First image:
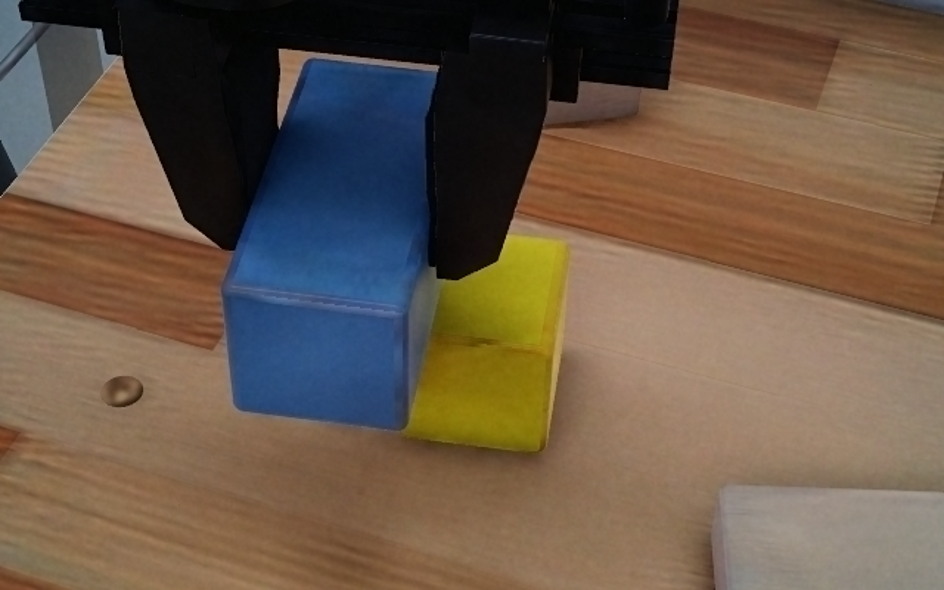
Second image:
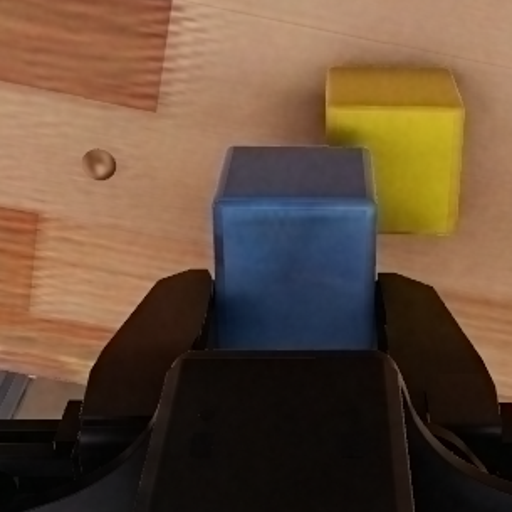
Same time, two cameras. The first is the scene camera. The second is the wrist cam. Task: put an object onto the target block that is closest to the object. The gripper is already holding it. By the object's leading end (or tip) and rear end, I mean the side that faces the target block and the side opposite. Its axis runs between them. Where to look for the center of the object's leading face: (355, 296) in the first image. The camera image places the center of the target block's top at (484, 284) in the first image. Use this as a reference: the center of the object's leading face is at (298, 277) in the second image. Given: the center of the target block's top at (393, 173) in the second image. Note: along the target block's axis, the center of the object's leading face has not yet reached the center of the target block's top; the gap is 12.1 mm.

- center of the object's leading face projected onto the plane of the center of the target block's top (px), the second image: (300, 251)
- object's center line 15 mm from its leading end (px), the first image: (353, 233)
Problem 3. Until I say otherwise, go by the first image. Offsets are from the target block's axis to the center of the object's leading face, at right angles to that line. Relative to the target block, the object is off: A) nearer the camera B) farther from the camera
A
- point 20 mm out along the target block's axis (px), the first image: (486, 204)
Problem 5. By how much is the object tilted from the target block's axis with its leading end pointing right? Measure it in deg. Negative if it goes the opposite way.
-0.5
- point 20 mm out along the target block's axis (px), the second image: (399, 213)
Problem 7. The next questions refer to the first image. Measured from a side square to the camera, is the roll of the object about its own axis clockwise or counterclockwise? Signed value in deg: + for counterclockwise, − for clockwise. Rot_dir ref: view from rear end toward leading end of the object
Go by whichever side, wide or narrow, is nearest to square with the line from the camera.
-12.9
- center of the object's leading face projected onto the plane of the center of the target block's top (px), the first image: (358, 343)
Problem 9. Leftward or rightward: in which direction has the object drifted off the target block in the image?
Leftward
